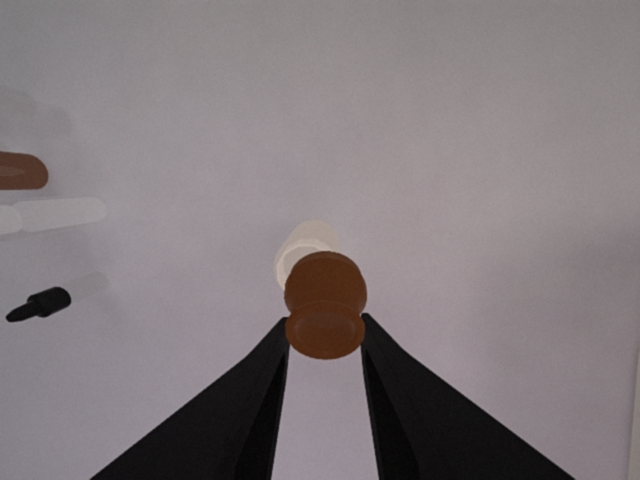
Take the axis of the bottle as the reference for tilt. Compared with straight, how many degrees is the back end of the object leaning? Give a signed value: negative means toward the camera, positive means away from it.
+15°

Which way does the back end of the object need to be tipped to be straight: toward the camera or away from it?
The back end needs to be tipped toward the camera.

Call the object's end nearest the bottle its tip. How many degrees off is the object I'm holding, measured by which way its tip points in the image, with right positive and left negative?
-3°

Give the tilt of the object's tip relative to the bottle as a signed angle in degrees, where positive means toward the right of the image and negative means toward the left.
-3°

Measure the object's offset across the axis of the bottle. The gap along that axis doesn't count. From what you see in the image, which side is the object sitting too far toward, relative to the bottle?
The right

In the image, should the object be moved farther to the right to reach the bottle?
No
